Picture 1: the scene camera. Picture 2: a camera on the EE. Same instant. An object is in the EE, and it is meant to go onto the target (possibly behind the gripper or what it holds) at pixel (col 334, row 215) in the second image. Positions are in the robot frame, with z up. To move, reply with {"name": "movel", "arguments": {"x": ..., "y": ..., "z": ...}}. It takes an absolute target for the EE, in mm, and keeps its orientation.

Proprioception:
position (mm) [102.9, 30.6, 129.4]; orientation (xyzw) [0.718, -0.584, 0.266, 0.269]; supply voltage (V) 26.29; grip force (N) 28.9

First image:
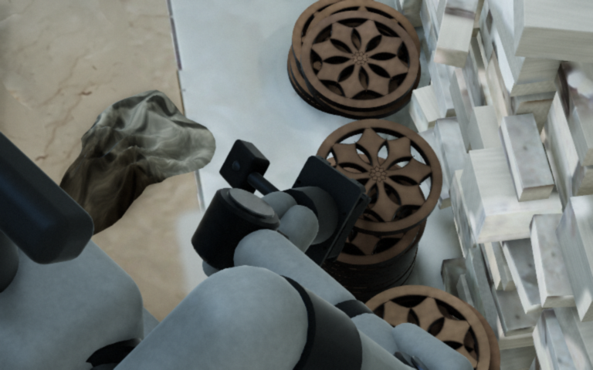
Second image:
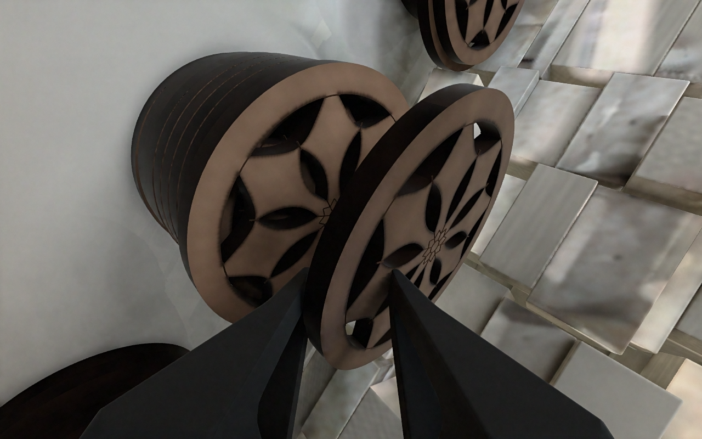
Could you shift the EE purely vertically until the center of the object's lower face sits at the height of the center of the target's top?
{"name": "movel", "arguments": {"x": 102.9, "y": 30.6, "z": 93.7}}
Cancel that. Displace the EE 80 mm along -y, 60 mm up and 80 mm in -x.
{"name": "movel", "arguments": {"x": 22.9, "y": -49.4, "z": 189.4}}
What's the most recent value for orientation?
[0.718, -0.584, 0.266, 0.269]
